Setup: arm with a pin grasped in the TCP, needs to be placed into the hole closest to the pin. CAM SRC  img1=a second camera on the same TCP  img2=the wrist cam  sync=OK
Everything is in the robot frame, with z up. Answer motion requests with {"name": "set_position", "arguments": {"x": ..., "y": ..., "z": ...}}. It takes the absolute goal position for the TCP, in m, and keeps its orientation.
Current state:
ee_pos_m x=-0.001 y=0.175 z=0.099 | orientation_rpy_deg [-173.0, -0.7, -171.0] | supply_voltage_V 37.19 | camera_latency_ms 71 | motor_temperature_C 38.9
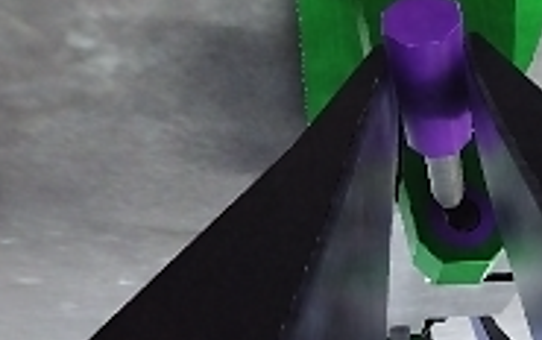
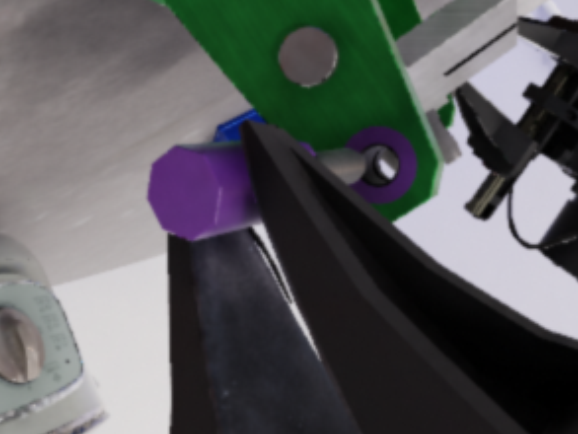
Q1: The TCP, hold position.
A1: {"name": "set_position", "arguments": {"x": -0.001, "y": 0.175, "z": 0.099}}
